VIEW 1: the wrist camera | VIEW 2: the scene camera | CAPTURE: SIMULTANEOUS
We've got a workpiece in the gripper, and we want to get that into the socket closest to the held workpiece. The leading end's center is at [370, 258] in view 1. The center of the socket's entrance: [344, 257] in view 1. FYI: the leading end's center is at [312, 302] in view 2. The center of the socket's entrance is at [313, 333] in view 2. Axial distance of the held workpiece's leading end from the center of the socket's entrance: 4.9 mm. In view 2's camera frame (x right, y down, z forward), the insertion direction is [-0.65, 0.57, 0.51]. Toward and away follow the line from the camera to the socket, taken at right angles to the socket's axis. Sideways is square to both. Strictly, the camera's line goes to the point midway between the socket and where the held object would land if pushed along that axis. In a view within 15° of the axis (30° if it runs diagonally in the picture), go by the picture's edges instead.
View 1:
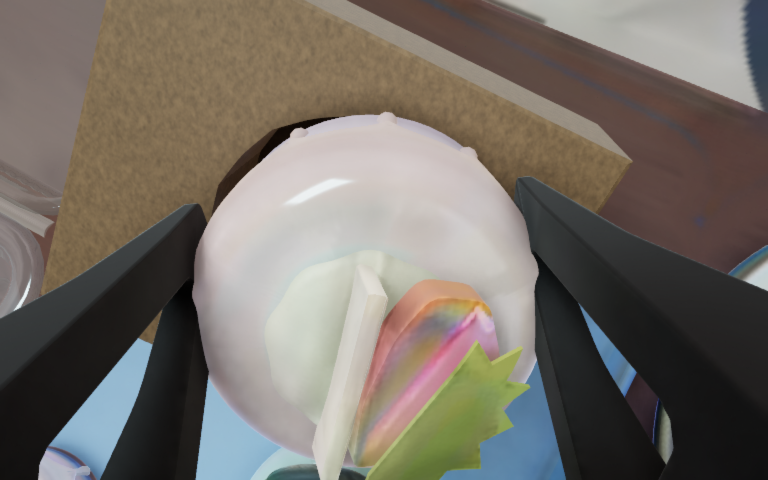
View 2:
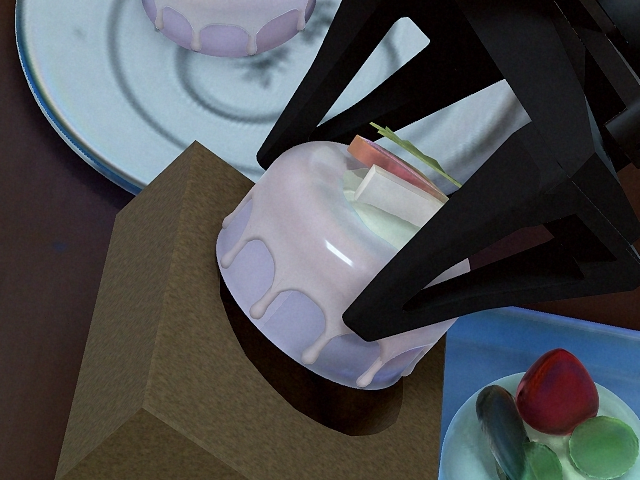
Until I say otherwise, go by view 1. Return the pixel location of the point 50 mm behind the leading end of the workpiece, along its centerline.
[366, 380]

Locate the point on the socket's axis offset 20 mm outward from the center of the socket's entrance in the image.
[327, 296]

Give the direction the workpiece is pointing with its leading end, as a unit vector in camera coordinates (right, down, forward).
[-0.01, -0.35, 0.94]

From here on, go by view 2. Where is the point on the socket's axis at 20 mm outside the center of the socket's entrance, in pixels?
[359, 294]

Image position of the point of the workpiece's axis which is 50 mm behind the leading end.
[416, 181]

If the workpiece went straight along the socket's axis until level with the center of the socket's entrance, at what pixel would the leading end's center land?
[301, 311]

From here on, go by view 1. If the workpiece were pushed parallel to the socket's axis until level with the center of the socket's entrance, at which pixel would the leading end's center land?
[373, 249]

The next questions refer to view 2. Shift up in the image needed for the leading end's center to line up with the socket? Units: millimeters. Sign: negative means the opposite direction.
-7.0

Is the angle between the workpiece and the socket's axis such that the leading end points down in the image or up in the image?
Down

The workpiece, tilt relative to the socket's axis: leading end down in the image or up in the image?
Down

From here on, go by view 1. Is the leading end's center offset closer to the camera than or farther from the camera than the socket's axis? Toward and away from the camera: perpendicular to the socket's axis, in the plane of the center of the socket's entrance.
Closer

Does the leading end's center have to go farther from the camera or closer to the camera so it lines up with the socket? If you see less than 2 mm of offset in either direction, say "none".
Farther
